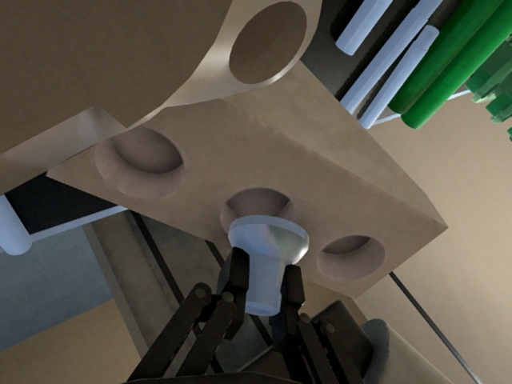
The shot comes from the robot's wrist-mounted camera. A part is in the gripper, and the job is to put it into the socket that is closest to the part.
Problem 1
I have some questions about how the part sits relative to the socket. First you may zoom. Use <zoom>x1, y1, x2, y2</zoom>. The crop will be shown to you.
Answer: <zoom>190, 154, 420, 384</zoom>
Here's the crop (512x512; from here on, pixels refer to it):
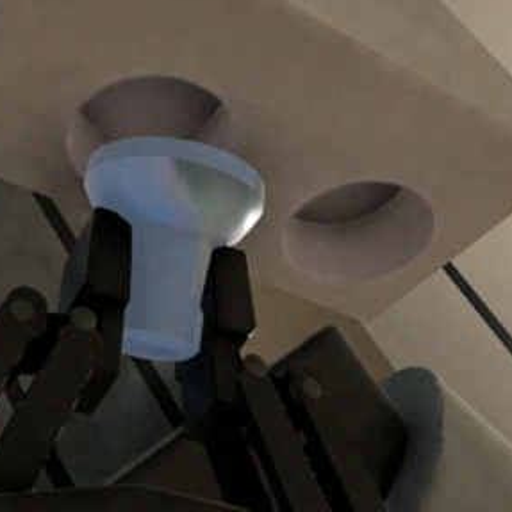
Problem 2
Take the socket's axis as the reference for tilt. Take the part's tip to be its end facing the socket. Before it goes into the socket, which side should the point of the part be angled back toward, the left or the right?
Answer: It should be angled back toward the left.
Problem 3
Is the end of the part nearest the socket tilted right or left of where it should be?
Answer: right
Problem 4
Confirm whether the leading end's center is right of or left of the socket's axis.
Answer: right
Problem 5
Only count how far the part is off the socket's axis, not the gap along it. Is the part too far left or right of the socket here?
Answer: right
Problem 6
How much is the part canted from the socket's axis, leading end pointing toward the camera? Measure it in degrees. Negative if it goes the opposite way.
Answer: 19
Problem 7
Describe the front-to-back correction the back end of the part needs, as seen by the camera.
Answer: Leaning toward the camera
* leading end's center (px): x=175, y=180
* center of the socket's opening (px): x=151, y=143
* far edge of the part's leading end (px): x=182, y=216
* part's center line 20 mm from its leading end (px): x=160, y=277
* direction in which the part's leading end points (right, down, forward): [0.16, -0.83, 0.53]
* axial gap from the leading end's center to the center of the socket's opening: 11 mm
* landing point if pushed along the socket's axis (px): x=172, y=142
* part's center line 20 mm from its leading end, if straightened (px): x=181, y=260
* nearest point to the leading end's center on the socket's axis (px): x=152, y=181
